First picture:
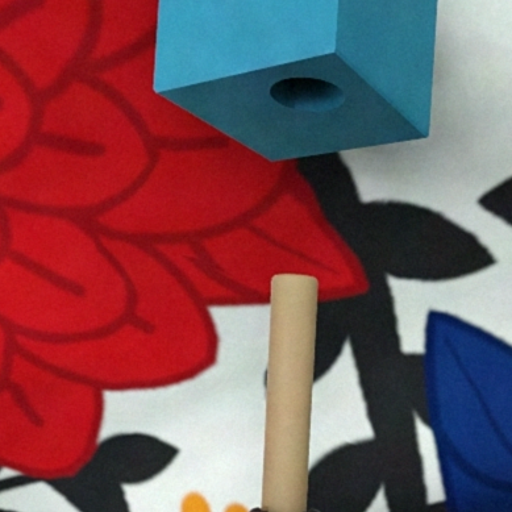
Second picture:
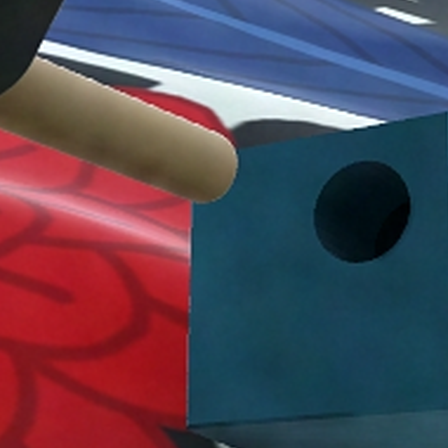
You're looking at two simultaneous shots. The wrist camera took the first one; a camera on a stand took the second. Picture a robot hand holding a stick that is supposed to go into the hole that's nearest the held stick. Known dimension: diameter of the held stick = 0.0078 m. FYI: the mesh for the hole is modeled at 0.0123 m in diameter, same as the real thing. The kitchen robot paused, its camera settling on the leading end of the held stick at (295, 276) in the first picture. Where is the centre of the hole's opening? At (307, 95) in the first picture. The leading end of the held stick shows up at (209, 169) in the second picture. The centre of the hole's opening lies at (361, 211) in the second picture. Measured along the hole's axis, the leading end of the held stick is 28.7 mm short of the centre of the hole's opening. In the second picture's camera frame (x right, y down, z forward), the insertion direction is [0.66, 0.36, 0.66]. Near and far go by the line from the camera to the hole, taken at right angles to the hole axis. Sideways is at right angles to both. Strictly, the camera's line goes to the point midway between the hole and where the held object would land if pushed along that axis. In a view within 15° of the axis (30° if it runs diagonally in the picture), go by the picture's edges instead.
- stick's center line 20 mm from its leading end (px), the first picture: (289, 395)
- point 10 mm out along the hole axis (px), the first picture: (303, 156)
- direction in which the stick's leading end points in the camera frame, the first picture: [0.05, -1.00, -0.08]
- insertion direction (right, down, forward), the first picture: [0.06, -1.00, 0.00]
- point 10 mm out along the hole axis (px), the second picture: (318, 185)
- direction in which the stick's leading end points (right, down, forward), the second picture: [0.69, 0.28, 0.66]
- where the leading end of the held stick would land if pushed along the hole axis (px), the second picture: (341, 243)
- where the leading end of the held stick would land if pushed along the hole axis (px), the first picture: (306, 106)
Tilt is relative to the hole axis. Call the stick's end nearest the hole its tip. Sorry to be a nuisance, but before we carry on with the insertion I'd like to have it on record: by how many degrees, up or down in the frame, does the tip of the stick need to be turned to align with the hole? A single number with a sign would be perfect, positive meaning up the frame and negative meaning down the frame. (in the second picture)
-5°
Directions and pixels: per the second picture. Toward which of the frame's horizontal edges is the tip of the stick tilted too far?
Toward the top edge
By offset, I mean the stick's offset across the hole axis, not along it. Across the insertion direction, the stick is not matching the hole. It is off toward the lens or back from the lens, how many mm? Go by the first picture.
Back from the lens, 4.4 mm.
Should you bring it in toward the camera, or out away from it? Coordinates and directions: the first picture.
In toward the camera
